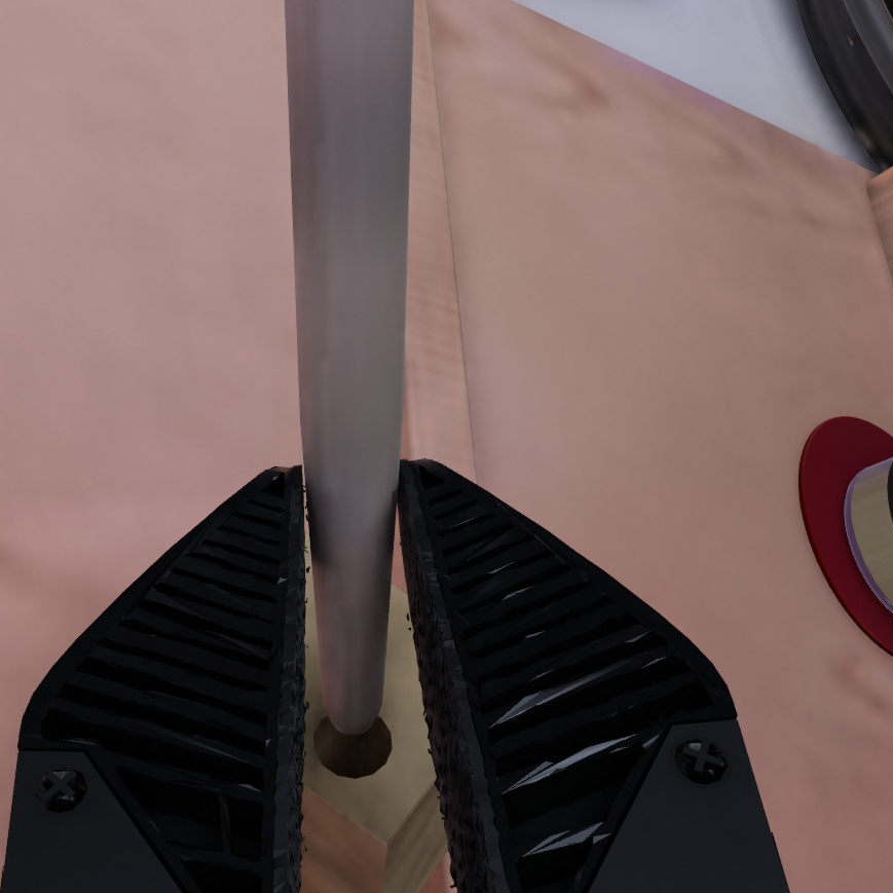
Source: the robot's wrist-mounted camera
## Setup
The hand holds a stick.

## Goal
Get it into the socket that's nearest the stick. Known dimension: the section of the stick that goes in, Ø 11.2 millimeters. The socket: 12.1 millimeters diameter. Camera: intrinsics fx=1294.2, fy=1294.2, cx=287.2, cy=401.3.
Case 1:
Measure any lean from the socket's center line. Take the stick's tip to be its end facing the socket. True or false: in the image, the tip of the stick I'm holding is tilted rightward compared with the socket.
True
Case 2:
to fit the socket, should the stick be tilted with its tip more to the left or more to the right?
left
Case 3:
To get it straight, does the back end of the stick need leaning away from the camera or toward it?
Toward the camera
